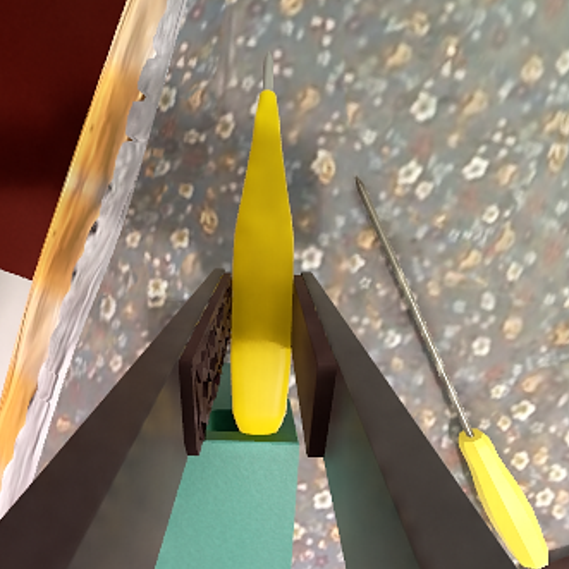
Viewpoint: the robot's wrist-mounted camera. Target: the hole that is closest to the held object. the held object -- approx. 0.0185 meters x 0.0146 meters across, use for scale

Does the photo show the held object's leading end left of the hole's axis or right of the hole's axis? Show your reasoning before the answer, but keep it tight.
Leading end at (258,427), hole at (236,420)
Gap along the axis ≈ 2.2 mm
Pushed straight in, it lands at (258,433)
Its miss has a component of 22.0 px right
Scale that way ≈ 2.93 px/mm
Offset = 22.0 / 2.93 = 7.5 mm
Final answer: Right
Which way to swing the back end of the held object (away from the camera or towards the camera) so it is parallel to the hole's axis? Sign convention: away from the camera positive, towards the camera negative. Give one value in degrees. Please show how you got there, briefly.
If it were straight, the held object would be seen about 62° from end-on
It's seen about 64° from end-on
Its back end leans 64 - 62 = 2° away from the camera, so its leading end points towards the camera
Final answer: -2
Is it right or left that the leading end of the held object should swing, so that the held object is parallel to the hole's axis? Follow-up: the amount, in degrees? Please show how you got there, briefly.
Leading end at (258,427)
50 mm back along its center line: (263,272)
If it were straight, that would be at (265,272)
The difference has a component of 2.6 px left
At about 3.27 px/mm, that's 2.6 / 3.27 = 0.8 mm
Its back end leans asin(0.8 / 50) = 1° that way, so its leading end points right
Final answer: Left, 1°
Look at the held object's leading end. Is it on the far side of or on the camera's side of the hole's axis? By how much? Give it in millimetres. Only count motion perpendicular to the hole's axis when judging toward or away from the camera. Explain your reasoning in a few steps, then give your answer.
Leading end at (258,427), hole at (236,420)
Gap along the axis ≈ 2.2 mm
Pushed straight in, it lands at (258,433)
Its miss has a component of 12.9 px towards the camera
Scale that way ≈ 1.42 px/mm
Offset = 12.9 / 1.42 = 9.1 mm
Final answer: Camera's side, 9.1 mm
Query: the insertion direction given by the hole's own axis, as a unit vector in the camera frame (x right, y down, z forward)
[-0.05, 0.99, 0.14]
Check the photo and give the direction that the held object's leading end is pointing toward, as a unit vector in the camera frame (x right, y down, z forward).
[-0.03, 0.99, 0.12]
